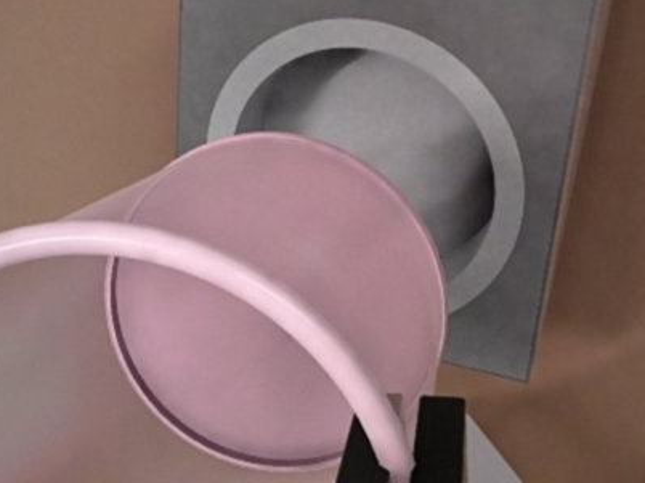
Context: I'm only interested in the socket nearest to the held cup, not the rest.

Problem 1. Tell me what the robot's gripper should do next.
Swing the held cup's tail end 8 degrees left and 10 degrees down in the image, pivoting on its leading end. Move the held cup 1.3 mm left and 1.3 mm up in the image. Then push it straight in.
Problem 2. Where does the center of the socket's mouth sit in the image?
x=358, y=180
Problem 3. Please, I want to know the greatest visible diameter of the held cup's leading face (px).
346 px
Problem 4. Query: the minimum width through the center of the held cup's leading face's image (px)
322 px
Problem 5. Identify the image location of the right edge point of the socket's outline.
x=495, y=195
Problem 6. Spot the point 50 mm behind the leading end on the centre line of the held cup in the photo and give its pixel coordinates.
x=209, y=394
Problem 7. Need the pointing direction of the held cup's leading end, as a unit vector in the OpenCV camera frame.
[0.12, -0.14, 0.98]
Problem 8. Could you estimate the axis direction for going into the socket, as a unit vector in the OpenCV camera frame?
[0.26, -0.31, 0.92]
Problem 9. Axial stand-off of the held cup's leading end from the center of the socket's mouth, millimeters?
70.9 mm
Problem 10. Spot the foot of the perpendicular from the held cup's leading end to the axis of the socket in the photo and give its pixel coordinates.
x=270, y=296
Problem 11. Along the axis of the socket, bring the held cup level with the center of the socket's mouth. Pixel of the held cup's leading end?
x=363, y=185
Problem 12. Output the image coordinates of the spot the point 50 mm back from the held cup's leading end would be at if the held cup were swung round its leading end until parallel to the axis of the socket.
x=178, y=432
